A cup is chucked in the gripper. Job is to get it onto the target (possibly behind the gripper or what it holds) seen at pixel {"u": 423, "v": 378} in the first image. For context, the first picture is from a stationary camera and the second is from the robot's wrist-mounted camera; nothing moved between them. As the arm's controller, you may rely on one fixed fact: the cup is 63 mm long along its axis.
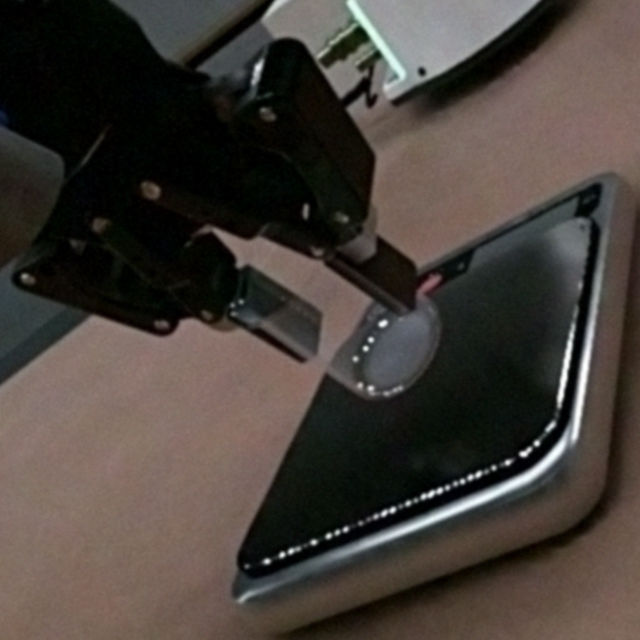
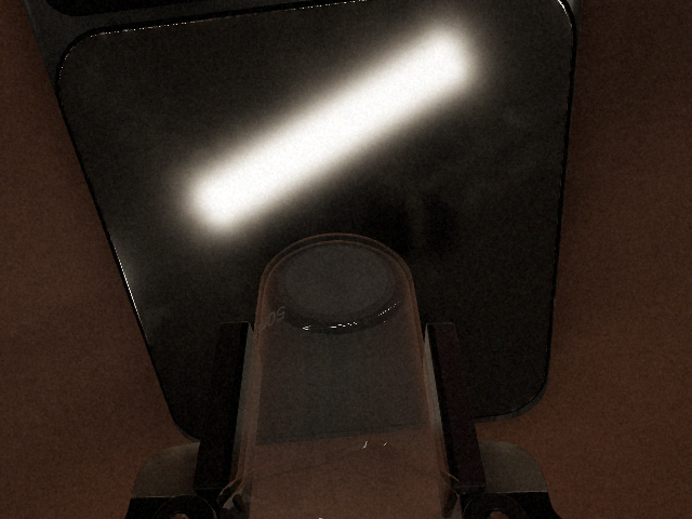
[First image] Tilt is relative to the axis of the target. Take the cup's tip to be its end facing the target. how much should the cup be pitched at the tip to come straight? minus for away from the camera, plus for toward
+15°
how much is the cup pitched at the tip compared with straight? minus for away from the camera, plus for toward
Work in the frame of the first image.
-15°
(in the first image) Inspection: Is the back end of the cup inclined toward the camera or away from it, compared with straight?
The back end is inclined 15° toward the camera.
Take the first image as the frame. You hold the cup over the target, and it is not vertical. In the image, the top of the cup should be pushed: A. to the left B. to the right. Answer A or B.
B
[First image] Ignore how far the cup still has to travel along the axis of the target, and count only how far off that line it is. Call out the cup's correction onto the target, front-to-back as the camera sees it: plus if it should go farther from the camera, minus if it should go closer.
-0.9 mm
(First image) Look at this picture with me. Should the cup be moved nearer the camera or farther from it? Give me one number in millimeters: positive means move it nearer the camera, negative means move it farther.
+0.9 mm
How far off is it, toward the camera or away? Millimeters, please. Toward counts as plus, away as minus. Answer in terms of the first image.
-0.9 mm
